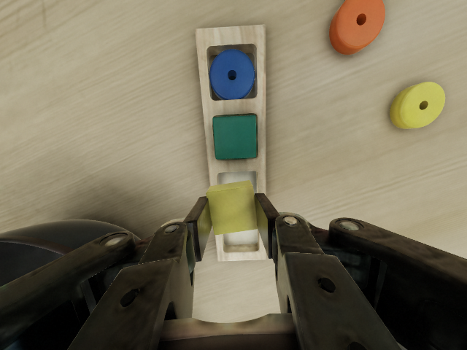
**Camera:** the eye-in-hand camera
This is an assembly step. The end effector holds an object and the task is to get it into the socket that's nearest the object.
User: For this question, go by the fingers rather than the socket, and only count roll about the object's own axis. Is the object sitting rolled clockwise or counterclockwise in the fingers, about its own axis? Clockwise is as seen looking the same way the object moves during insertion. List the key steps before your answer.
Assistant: Across its leading end, its midline runs from (213, 205) to (252, 199)
Square in the fingers, that would run from (213, 203) to (252, 200)
So it's rolled about 5° counterclockwise
Answer: counterclockwise

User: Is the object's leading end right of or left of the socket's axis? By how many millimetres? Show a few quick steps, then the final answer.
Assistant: Leading end at (232, 202), socket at (238, 191)
Gap along the axis ≈ 25.9 mm
Pushed straight in, it lands at (233, 191)
Its miss has a component of 5.1 px left
Scale that way ≈ 1.02 px/mm
Offset = 5.1 / 1.02 = 5.0 mm
Answer: 5.0 mm left

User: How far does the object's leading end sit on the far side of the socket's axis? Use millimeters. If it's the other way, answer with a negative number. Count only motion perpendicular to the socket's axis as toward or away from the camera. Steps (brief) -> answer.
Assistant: Leading end at (232, 202), socket at (238, 191)
Gap along the axis ≈ 25.9 mm
Pushed straight in, it lands at (233, 191)
Its miss has a component of 0.3 px towards the camera
Scale that way ≈ 0.97 px/mm
Offset = 0.3 / 0.97 = 0.3 mm
Answer: -0.3

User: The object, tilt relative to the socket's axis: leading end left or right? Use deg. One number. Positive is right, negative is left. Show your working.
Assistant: Leading end at (232, 202)
10 mm back along its center line: (232, 207)
If it were straight, that would be at (232, 207)
The difference has a component of 0.1 px right
At about 1.38 px/mm, that's 0.1 / 1.38 = 0.1 mm
Its back end leans asin(0.1 / 10) = 1° that way, so its leading end points left
Answer: -1

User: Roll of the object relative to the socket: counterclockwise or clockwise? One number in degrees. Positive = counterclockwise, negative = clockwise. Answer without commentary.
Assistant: +6

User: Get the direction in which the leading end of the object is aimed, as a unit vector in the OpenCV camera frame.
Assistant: [0.00, -0.19, 0.98]

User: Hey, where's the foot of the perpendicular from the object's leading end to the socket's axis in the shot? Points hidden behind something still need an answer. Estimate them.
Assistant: (239, 202)
